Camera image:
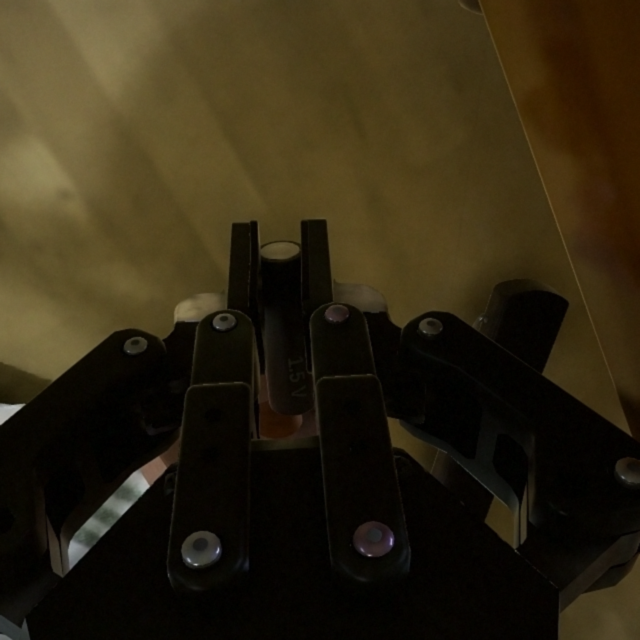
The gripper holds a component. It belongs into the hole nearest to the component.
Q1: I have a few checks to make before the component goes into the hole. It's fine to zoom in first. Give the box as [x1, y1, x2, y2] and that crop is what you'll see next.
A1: [170, 230, 430, 490]
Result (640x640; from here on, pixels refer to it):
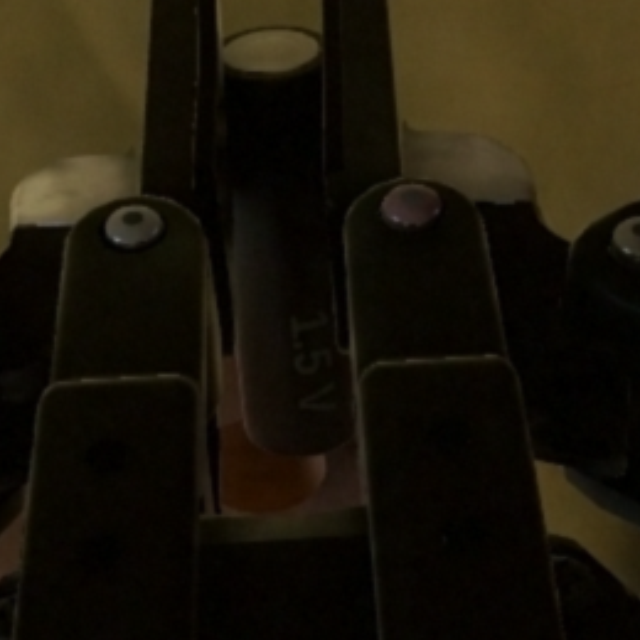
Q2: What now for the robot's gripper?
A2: Swing the component's back end 6° to the right and 9° toward the viewer, pivoting on its leading end. Move the component 5.1 mm to the left and 4.6 mm toward the viewer. Then push it straight in.
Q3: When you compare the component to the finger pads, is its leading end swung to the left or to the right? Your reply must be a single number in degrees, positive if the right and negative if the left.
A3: 1
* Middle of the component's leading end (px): [304, 431]
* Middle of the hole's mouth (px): [260, 464]
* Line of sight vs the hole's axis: 43°
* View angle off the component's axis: 53°
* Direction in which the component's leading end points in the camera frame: [0.05, 0.86, 0.51]
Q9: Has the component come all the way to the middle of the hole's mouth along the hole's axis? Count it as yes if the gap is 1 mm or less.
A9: Yes
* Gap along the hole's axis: 0.8 mm
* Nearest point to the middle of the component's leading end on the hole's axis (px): [260, 459]
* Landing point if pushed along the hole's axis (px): [304, 436]
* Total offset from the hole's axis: 6.9 mm
